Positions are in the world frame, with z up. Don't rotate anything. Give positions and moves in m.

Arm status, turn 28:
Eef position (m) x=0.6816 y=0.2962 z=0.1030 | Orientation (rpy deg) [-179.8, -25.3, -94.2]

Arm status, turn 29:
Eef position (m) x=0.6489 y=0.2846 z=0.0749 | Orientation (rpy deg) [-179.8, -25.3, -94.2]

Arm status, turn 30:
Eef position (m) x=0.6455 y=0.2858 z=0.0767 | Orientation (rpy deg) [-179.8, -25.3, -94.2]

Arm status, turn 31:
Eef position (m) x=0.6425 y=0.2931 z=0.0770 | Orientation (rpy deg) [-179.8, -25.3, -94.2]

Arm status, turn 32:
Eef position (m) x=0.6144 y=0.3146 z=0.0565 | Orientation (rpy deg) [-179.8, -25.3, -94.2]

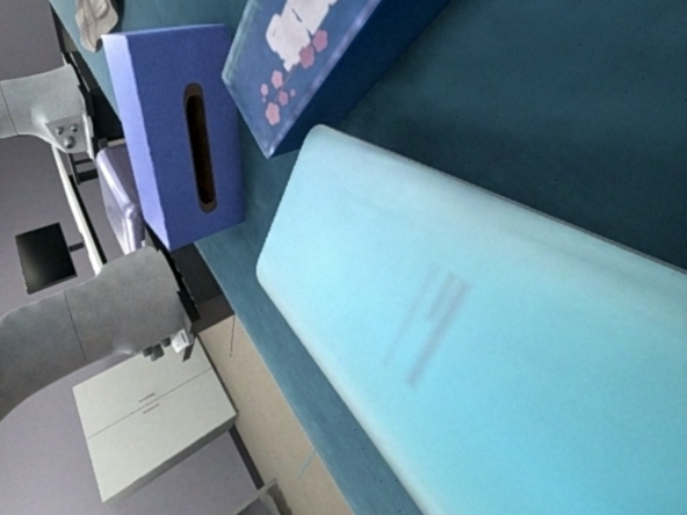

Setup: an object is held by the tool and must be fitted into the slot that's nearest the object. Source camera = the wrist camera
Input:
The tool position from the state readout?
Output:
x=0.6144 y=0.3146 z=0.0565

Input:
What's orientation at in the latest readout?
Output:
[-179.8, -25.3, -94.2]

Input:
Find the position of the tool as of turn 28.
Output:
x=0.6816 y=0.2962 z=0.1030

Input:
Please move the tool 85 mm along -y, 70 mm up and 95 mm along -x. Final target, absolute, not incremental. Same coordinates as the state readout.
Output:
x=0.5194 y=0.2296 z=0.1265
